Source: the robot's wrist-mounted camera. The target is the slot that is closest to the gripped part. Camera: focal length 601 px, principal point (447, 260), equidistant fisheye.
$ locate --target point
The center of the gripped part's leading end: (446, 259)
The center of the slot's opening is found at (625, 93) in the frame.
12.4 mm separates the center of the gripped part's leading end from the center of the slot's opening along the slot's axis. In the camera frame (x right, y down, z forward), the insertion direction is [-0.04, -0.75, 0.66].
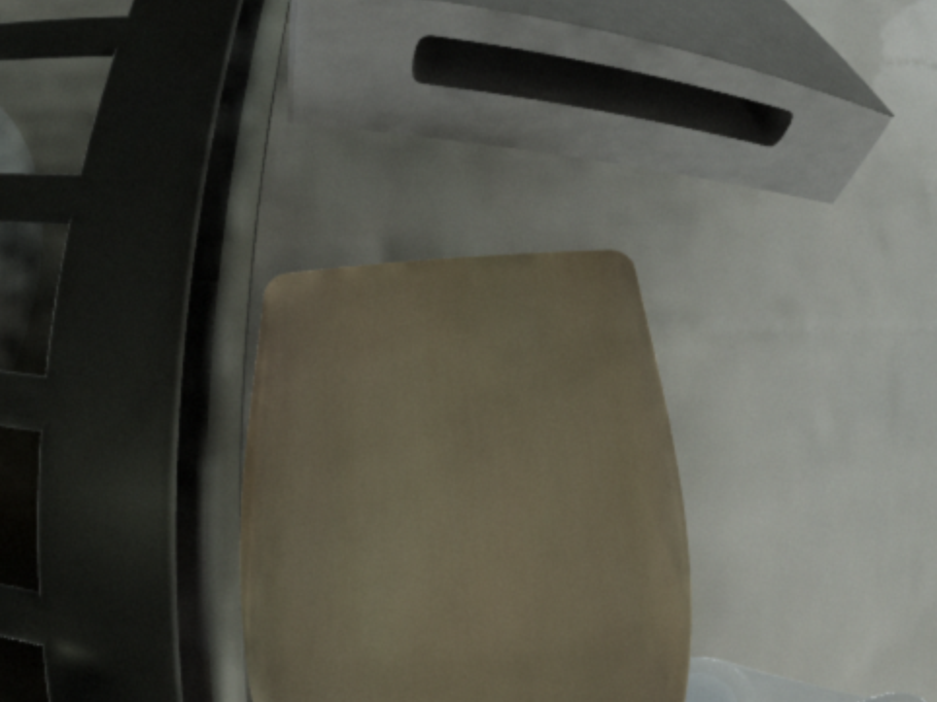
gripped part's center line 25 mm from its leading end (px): (453, 412)
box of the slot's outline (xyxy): [409, 33, 796, 148]
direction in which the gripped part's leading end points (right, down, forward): [-0.04, -0.87, 0.49]
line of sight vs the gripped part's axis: 60°
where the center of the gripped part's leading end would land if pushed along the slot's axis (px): (443, 206)
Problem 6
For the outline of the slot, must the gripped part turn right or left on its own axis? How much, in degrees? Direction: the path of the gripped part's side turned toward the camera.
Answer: 15° right
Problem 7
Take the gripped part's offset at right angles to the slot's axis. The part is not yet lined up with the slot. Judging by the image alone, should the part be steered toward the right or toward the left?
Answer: Toward the right
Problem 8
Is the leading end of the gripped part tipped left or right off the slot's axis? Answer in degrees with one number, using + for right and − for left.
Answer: 3
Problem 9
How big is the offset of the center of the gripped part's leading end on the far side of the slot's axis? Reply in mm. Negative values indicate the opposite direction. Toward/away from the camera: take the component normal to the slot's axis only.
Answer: 15.3
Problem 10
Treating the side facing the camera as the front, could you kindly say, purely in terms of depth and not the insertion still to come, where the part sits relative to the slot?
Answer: Behind it
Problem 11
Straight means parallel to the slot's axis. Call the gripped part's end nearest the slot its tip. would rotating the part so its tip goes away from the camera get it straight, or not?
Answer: yes
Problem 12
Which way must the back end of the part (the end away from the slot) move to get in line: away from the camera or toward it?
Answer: Toward it
